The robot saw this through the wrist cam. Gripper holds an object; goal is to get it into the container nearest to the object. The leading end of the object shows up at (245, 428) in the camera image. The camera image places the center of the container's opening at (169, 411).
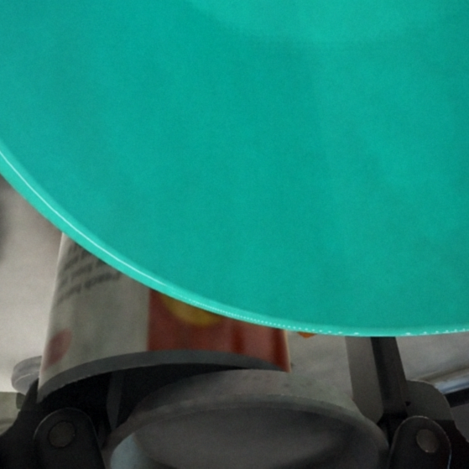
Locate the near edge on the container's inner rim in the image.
(159, 364)
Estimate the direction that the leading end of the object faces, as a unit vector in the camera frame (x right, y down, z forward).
[-0.03, -0.66, 0.75]
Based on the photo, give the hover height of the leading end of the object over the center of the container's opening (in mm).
5.8 mm
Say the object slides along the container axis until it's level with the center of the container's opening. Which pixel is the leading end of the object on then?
(243, 404)
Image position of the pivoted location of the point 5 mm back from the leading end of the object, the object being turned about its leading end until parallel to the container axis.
(247, 451)
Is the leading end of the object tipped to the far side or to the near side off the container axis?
Far side
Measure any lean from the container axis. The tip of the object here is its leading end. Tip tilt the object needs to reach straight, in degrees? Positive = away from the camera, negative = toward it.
-8.9°
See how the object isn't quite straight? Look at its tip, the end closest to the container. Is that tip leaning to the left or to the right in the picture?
Right
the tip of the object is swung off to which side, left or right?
right
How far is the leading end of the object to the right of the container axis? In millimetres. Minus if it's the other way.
18.4
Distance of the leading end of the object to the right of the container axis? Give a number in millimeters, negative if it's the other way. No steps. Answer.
18.4
